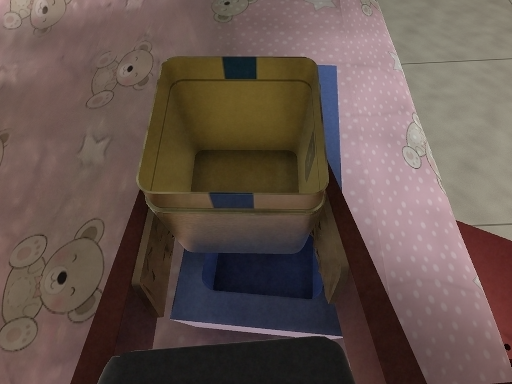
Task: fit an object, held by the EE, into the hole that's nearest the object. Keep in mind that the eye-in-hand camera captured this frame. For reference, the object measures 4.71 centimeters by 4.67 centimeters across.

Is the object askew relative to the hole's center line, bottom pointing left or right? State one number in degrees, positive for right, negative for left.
-1
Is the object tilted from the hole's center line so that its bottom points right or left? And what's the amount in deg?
1° left
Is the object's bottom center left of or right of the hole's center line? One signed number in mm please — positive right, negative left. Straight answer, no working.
-7
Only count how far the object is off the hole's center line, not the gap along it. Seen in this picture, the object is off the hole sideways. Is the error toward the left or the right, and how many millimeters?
Toward the left, 7 mm
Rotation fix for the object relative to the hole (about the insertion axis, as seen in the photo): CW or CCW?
CW
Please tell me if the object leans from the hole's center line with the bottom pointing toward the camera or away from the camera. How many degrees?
2° away
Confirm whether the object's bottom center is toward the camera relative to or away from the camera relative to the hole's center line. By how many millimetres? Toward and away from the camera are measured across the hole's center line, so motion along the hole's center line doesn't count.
13 mm away
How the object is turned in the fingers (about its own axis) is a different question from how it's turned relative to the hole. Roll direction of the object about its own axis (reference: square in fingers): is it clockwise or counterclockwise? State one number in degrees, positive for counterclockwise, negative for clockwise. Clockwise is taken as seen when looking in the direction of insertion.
-5
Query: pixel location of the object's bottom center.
(244, 196)
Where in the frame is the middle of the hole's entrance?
(265, 236)
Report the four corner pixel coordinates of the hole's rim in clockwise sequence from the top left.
(217, 183), (321, 190), (322, 300), (199, 289)
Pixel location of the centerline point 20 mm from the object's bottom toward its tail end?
(241, 172)
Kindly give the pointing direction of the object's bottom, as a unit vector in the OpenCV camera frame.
[0.01, 0.44, 0.90]
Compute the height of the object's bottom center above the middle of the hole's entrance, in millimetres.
14
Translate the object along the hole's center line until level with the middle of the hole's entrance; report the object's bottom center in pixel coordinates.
(246, 210)
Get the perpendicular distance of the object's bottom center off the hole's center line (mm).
15
